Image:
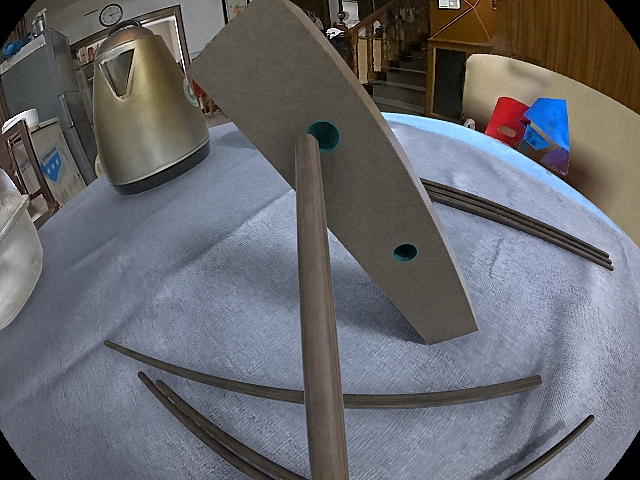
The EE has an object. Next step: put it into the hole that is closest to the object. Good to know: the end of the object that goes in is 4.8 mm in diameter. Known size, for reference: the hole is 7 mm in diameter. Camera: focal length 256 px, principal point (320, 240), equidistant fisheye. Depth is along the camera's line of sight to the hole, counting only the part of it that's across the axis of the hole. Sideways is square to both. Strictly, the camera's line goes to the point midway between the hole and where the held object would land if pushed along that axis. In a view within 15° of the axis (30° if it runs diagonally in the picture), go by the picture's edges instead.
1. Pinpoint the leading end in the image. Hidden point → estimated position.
(306, 139)

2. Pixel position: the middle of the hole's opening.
(322, 136)

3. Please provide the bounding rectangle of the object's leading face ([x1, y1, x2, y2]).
[295, 131, 317, 147]

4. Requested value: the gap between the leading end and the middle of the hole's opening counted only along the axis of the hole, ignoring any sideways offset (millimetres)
3.7 mm

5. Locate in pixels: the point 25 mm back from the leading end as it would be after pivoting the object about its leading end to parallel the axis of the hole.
(273, 209)

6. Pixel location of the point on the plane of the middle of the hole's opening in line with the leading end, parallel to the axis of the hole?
(309, 133)

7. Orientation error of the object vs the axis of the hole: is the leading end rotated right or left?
Left

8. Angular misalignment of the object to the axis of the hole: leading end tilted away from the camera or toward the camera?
Toward

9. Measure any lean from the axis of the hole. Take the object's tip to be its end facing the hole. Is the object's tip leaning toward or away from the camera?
It's leaning toward the camera.
